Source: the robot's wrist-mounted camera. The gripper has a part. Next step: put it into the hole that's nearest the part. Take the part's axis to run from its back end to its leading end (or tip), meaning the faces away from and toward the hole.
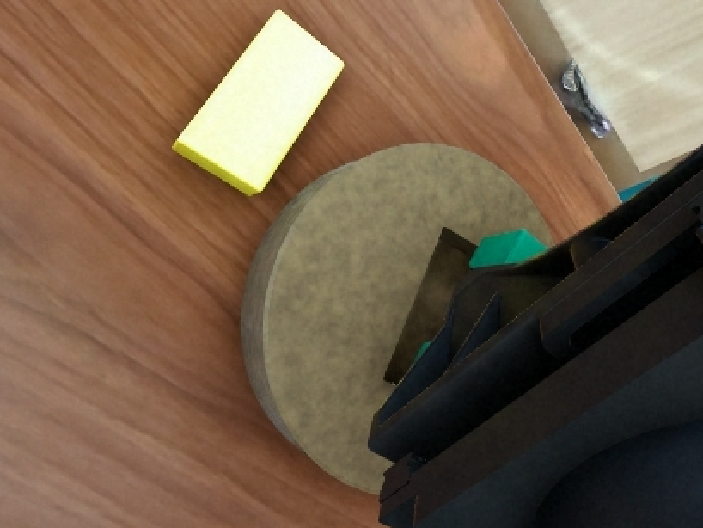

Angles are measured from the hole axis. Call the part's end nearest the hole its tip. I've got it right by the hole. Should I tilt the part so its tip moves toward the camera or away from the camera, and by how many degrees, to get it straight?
Tip toward the camera, 8°
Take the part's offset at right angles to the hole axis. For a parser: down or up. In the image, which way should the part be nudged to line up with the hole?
up
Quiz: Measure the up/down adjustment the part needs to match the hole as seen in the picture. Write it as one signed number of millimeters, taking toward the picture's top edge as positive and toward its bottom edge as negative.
+1.4 mm
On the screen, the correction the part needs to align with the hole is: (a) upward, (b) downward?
(a) upward
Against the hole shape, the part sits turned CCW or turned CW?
CW
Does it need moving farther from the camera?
No.
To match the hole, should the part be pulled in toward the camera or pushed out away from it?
Pulled in
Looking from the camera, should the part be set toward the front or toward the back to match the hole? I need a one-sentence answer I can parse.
It should be set toward the front.
